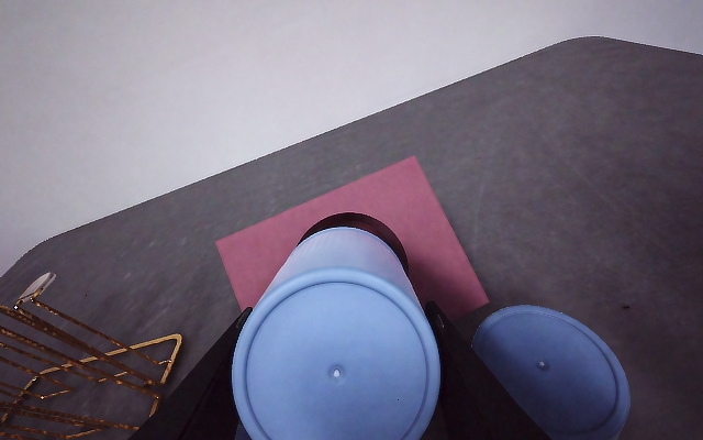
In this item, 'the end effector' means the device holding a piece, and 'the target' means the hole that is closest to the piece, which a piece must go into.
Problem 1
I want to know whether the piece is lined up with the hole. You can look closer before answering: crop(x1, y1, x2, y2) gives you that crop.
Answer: crop(210, 130, 520, 440)
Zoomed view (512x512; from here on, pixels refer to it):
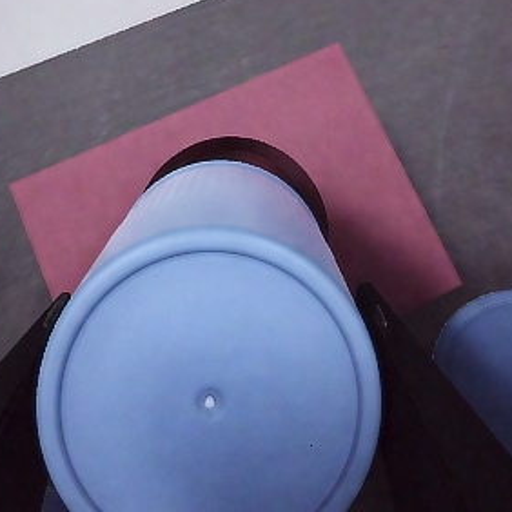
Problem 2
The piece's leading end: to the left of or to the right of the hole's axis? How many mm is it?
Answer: 5 mm left
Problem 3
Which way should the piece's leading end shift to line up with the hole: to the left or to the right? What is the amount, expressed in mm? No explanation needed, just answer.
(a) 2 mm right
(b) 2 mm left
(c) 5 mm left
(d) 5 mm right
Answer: d
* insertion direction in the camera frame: [-0.03, 0.16, 0.99]
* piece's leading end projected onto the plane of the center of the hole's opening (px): (220, 262)
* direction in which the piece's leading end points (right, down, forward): [-0.01, 0.05, 1.00]
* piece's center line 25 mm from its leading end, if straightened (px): (220, 273)
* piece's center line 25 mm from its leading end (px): (219, 281)
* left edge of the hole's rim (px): (133, 232)
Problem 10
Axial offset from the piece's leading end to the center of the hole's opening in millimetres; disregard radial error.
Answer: Unclear when looking along the axis: roughly 9 to 31 mm. A side view would help.
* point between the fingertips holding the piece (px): (214, 305)
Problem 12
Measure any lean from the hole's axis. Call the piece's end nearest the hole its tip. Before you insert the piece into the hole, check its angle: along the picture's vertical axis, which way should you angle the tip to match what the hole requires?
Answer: Down
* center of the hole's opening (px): (231, 232)
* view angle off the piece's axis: 12°
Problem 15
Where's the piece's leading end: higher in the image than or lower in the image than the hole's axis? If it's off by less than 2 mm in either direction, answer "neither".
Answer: lower
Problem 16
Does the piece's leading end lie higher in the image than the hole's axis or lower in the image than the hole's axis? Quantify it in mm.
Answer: 13 mm lower
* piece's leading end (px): (220, 266)
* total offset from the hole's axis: 14 mm
